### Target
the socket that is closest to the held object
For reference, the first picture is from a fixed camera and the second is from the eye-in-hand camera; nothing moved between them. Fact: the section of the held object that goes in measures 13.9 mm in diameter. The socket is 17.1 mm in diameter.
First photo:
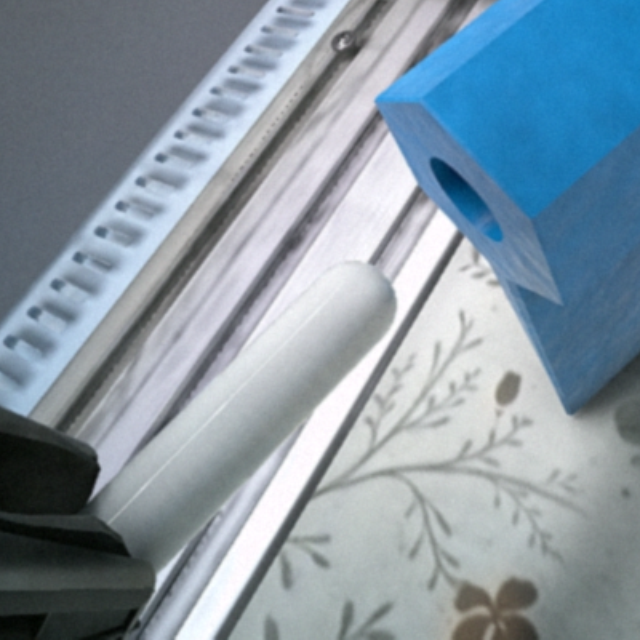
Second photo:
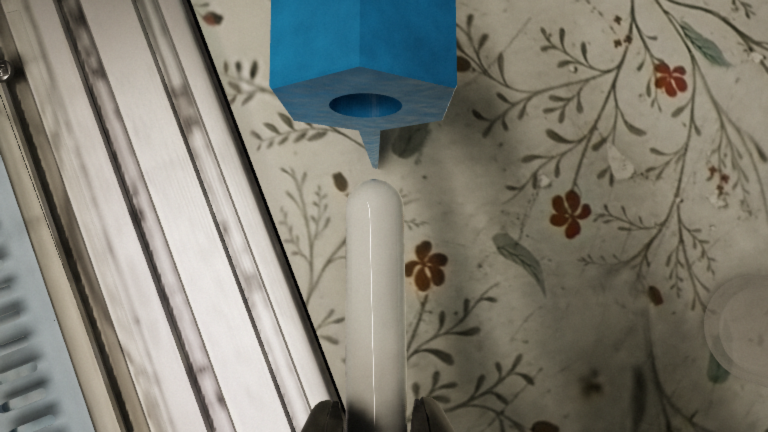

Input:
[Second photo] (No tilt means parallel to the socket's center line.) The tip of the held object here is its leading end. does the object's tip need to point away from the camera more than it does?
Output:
yes

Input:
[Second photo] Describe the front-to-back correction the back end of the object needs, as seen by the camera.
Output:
Leaning toward the camera

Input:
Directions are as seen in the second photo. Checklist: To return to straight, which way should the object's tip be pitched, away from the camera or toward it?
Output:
The tip should be pitched 8° away from the camera.

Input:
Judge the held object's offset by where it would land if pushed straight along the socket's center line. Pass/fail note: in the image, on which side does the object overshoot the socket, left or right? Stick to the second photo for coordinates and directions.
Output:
Right

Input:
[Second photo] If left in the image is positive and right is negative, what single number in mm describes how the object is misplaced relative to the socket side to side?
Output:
-2.1 mm

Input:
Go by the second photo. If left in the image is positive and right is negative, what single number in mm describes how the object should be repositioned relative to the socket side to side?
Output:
+2.1 mm

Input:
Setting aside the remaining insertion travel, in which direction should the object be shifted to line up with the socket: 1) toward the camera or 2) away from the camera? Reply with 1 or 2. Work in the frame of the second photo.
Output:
2

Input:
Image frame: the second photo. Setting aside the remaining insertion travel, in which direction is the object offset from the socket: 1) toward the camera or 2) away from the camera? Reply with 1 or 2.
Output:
1

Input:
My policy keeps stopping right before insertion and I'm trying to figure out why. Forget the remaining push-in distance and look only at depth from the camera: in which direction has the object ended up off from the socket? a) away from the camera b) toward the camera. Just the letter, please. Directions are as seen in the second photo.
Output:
b
